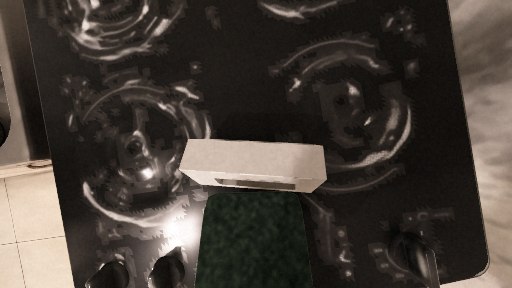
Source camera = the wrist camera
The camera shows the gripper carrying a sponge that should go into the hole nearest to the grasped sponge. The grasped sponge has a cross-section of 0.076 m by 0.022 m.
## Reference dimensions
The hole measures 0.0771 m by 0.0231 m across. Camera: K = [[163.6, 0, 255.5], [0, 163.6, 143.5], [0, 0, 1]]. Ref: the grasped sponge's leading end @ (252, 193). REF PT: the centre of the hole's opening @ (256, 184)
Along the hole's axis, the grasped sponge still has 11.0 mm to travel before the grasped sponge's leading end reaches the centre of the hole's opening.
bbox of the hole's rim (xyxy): [213, 178, 299, 190]
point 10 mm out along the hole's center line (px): (255, 195)
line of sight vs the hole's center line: 76°
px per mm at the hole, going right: 1.1
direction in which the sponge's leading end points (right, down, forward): [-0.02, -0.88, 0.48]
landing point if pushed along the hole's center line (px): (254, 181)

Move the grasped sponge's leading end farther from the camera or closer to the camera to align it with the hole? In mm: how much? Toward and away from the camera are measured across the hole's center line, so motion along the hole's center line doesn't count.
Hard to tell from this view: probably between 8 mm farther and 24 mm farther. I'd look again from closer, or from another side.

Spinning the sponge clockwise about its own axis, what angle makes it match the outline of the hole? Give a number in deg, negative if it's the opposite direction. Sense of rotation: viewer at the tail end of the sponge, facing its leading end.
-2

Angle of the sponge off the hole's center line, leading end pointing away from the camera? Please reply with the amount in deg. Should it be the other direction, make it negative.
1

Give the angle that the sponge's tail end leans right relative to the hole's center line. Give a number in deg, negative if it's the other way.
6

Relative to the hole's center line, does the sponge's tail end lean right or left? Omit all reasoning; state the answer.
right
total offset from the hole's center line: 11 mm
